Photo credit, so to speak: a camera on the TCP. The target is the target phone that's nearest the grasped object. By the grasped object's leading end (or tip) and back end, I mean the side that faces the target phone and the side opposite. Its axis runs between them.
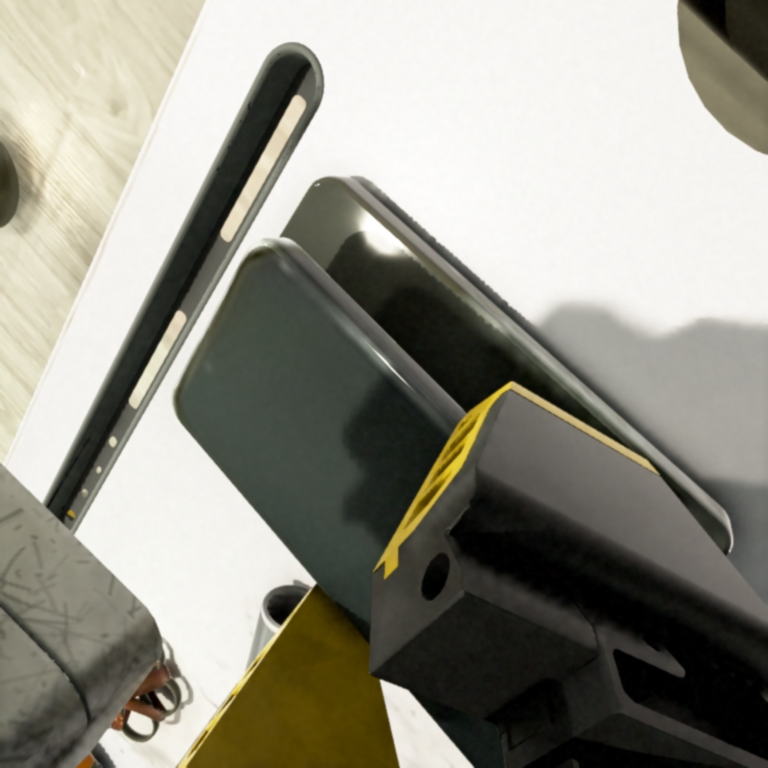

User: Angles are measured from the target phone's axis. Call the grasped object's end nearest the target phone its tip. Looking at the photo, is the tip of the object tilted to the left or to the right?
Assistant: To the right.
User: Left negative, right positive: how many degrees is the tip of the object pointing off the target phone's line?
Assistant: 5.2°
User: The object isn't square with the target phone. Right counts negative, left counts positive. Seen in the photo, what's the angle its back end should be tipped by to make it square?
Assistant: -5.2°
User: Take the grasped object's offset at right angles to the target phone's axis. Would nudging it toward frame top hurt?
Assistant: No
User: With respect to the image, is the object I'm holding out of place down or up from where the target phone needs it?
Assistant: down
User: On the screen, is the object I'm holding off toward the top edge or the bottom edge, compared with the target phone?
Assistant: bottom
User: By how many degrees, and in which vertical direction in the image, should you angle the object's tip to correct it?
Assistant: 2.5° up
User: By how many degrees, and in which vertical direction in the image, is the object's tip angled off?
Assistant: 2.5° down
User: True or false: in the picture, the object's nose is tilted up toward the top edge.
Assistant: False
